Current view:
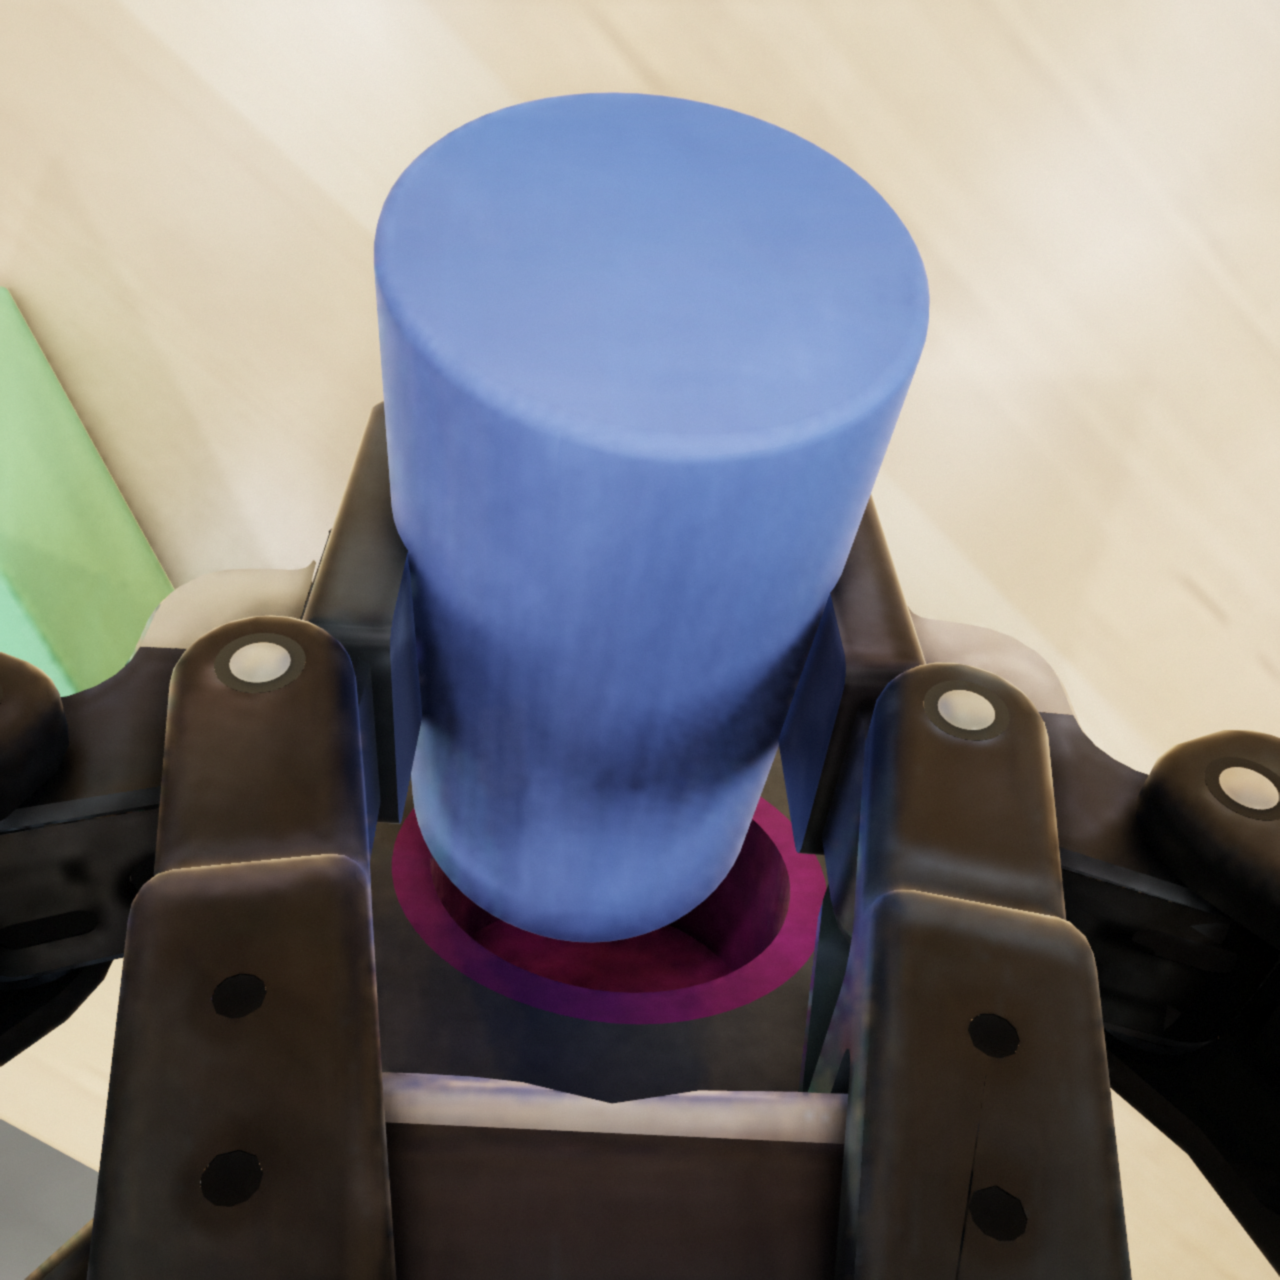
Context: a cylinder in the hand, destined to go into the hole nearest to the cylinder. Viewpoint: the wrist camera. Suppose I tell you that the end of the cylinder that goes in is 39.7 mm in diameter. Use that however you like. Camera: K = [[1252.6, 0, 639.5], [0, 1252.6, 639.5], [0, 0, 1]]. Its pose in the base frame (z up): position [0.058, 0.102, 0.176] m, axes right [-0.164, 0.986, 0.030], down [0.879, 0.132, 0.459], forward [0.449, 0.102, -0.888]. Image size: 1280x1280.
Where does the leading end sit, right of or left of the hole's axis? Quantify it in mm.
4.4 mm left
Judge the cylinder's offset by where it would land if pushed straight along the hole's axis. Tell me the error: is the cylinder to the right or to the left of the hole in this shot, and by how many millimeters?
To the left, 4.4 millimeters
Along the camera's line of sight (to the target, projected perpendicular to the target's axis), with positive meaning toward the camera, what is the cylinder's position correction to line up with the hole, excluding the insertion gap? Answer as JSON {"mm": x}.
{"mm": 1.9}
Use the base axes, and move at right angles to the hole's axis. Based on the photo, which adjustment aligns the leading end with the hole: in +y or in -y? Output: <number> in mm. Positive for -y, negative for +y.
-4.3
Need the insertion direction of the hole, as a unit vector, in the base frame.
[1.00, 0.06, 0.00]
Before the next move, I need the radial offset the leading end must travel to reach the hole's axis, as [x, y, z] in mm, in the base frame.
[-0.2, 4.3, 2.2]
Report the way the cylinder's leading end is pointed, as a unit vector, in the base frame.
[0.89, 0.06, -0.45]
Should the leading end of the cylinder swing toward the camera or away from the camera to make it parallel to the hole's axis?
toward
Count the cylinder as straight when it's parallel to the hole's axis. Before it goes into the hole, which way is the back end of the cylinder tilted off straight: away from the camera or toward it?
The back end is tilted 26.6° toward the camera.
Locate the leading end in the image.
(583, 785)
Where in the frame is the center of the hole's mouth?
(612, 863)
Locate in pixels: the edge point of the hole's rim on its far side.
(621, 764)
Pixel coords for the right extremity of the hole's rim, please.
(793, 883)
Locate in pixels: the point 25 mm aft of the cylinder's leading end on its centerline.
(599, 663)
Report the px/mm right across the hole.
8.4
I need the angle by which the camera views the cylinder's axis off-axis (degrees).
29.5
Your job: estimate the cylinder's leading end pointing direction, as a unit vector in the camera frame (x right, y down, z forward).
[-0.10, 0.59, 0.80]
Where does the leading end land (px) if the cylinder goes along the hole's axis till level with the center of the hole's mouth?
(576, 849)
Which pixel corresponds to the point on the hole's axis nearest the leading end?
(620, 798)
